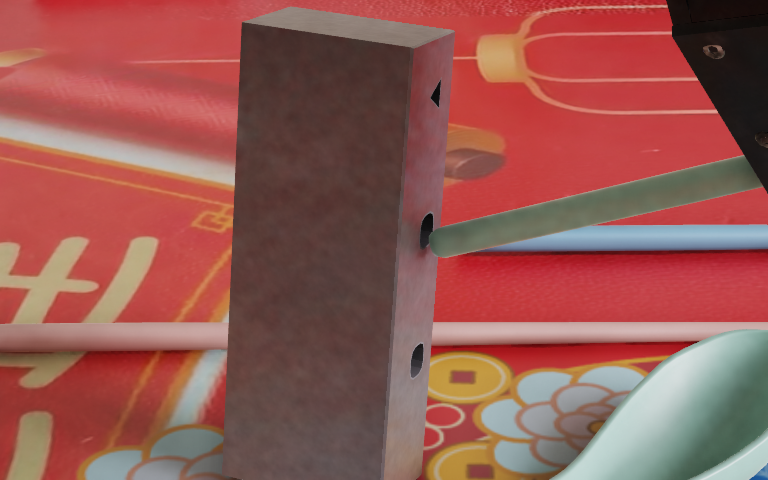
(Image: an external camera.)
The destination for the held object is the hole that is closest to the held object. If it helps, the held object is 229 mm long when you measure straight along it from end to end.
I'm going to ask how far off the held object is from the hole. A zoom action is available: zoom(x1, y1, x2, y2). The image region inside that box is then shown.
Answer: zoom(400, 180, 570, 350)
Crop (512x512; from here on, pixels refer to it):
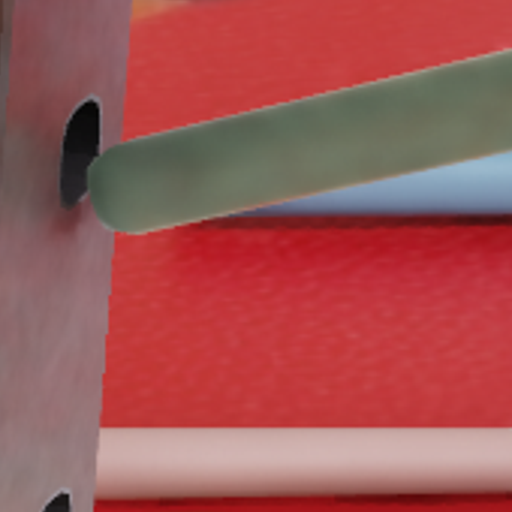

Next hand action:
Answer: Tilt the held object's rear end 17 degrees down in the image and 25 degrees farther from the camera, pivoting on its leading end. Move the held object 2.3 mm up in the image and 0.9 mm farther from the camera. Then push it straight in.

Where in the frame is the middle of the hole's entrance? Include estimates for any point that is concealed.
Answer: (80,152)

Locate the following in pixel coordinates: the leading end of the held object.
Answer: (107,193)

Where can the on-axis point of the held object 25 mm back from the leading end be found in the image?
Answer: (397,126)

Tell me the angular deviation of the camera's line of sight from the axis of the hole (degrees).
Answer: 70 degrees

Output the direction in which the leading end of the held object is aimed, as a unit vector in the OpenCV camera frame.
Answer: [-0.70, 0.17, 0.70]

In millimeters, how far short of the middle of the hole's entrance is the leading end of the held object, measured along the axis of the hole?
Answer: 2.6 mm

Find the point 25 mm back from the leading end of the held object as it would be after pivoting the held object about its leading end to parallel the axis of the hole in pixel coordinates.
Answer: (472,261)

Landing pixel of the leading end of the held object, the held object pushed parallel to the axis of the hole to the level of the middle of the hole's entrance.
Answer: (69,186)
